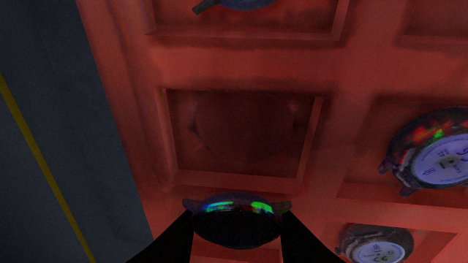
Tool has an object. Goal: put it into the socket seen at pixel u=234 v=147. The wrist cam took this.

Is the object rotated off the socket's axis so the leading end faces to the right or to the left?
left
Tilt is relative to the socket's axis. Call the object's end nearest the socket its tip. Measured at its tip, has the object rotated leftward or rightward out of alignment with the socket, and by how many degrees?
Leftward, 4°
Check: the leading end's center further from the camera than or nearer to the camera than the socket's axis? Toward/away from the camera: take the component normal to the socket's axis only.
further
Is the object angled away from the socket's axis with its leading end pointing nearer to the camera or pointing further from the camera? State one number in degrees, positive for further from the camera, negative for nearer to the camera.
-9
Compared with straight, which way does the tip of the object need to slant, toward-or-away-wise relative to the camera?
Away from the camera
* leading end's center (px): (237, 209)
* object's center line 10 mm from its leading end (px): (236, 229)
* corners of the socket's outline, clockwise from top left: (151, 86), (324, 96), (299, 195), (171, 183)
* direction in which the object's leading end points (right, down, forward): [0.05, -0.69, 0.73]
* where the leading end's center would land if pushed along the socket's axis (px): (239, 192)
